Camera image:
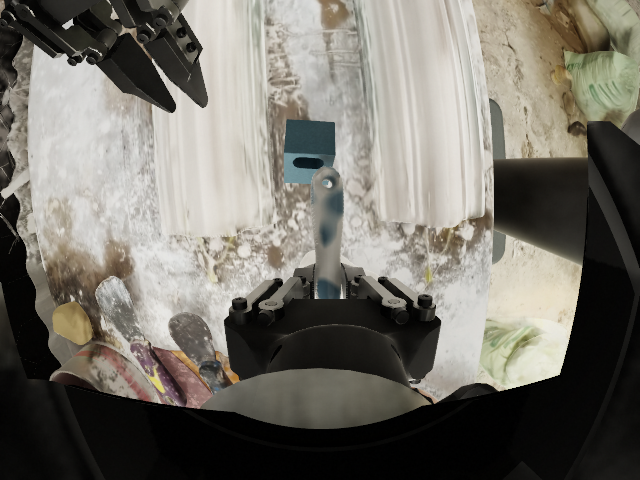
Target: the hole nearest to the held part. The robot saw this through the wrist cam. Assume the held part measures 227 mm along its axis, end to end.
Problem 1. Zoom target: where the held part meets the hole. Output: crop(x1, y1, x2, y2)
crop(250, 100, 460, 310)
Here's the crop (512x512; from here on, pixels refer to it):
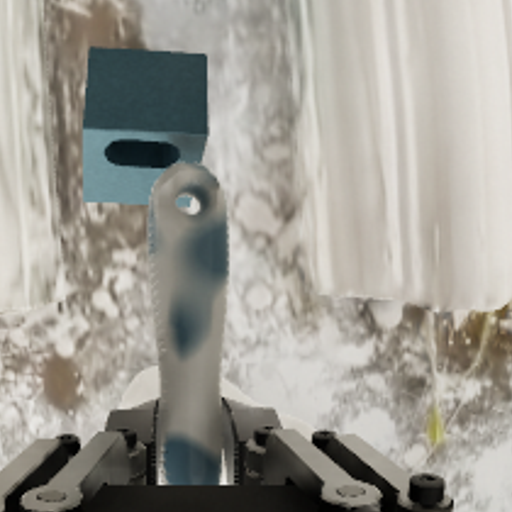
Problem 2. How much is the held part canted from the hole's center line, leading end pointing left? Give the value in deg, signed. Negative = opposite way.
1.4
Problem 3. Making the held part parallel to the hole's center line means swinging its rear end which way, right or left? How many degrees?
1.4° left
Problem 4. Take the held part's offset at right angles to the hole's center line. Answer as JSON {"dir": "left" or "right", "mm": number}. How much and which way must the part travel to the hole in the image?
{"dir": "left", "mm": 15.3}
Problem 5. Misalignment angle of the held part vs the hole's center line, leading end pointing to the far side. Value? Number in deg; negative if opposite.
-7.7
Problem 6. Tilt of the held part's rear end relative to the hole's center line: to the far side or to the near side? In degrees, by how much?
7.7° to the far side
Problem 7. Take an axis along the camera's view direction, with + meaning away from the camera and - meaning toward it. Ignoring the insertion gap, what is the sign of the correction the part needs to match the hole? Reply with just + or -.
+
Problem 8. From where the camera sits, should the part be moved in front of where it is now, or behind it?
behind
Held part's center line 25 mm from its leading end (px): (189, 237)
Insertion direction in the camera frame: [0.00, -0.94, 0.33]
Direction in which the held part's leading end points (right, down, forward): [-0.02, -0.98, 0.20]
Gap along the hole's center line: 10.9 mm
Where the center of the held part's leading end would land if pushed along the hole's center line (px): (187, 137)
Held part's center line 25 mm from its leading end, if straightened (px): (188, 232)
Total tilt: 7.9°
